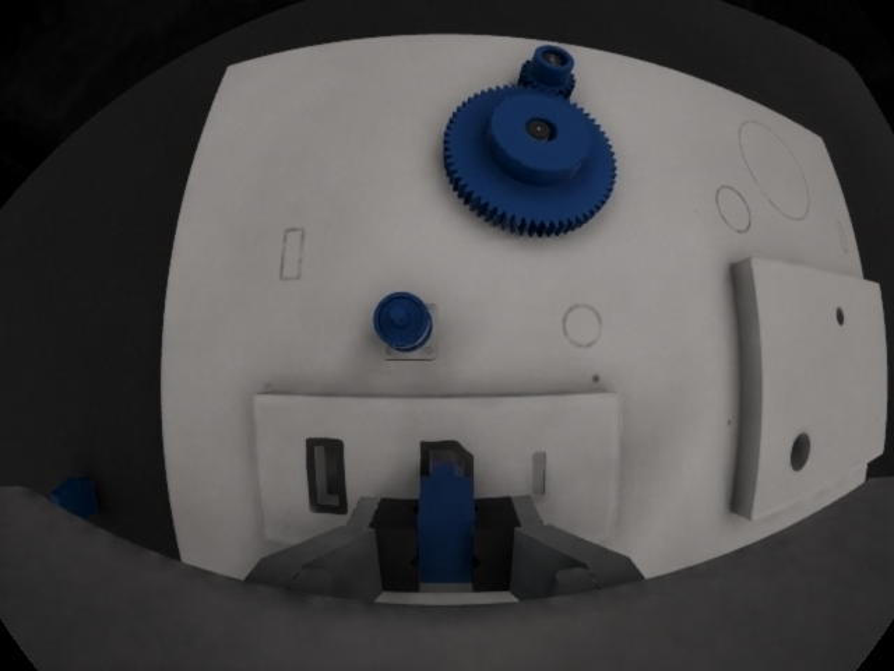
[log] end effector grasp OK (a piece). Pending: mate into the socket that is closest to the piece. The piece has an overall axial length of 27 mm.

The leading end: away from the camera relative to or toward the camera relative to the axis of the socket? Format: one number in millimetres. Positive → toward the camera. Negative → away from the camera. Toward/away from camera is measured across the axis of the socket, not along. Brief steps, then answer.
Leading end at [446, 486], socket at [446, 480]
Gap along the axis ≈ 5.6 mm
Pushed straight in, it lands at [446, 480]
Its miss has a component of 0.3 px away from the camera
Scale that way ≈ 3.18 px/mm
Offset = 0.3 / 3.18 = 0.1 mm
Answer: -0.1
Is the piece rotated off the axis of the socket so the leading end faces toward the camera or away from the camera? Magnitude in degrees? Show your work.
If it were straight, the piece would be seen about 18° from end-on
It's seen about 36° from end-on
Its back end leans 36 - 18 = 18° away from the camera, so its leading end points toward the camera
Answer: toward, 18 deg
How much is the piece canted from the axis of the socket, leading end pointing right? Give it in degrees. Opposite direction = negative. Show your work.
Leading end at [446, 486]
20 mm back along its center line: [446, 534]
If it were straight, that would be at [446, 511]
The difference has a component of 0.9 px left
At about 4.35 px/mm, that's 0.9 / 4.35 = 0.2 mm
Its back end leans asin(0.2 / 20) = 1° that way, so its leading end points right
Answer: +1
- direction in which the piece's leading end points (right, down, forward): [0.00, -0.22, 0.98]
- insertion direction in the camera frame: [-0.01, 0.10, 0.99]
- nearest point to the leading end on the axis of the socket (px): [447, 485]
